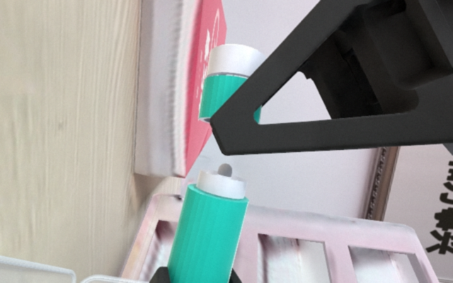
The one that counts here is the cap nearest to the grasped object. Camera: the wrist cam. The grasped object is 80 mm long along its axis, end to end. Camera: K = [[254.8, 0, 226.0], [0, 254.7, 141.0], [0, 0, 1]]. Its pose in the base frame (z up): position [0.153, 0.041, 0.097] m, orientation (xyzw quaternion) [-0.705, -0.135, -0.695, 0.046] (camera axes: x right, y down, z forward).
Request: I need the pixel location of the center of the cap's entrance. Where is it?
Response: (228, 123)

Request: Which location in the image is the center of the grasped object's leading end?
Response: (226, 163)

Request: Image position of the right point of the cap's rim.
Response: (254, 126)

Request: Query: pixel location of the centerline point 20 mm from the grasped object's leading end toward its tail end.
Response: (214, 211)

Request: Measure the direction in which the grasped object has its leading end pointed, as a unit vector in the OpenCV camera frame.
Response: [0.25, -0.97, 0.03]

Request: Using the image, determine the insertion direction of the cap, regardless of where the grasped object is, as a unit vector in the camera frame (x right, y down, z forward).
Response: [0.14, -0.99, 0.06]

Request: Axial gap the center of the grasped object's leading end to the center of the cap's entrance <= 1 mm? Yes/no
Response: no

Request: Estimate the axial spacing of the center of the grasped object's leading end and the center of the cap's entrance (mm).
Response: 16.6 mm

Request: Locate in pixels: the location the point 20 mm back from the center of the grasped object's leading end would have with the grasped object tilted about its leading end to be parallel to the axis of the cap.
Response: (219, 213)

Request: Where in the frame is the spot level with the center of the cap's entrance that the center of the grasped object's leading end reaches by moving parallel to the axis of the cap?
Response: (232, 122)

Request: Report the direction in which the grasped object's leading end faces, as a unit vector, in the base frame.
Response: [-0.22, 0.97, 0.12]

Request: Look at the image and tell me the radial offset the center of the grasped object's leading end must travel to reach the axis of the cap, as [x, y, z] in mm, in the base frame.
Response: [2.1, 0.5, -1.6]

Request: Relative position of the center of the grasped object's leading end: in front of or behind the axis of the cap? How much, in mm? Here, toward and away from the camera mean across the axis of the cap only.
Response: Can't tell exactly from this view: probably between 4.0 mm in front and 10.0 mm behind. I'd look again from closer, or from another side.

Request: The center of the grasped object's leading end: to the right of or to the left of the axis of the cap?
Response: right

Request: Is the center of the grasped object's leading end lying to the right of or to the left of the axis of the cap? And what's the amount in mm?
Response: right, 1.5 mm

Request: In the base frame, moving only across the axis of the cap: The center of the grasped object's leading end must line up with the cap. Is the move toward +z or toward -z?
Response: -z

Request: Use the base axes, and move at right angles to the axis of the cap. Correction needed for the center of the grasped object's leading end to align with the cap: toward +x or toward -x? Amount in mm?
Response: Hard to tell from this view: probably between 4.0 mm -x and 10.0 mm +x. A closer look or another angle would help.
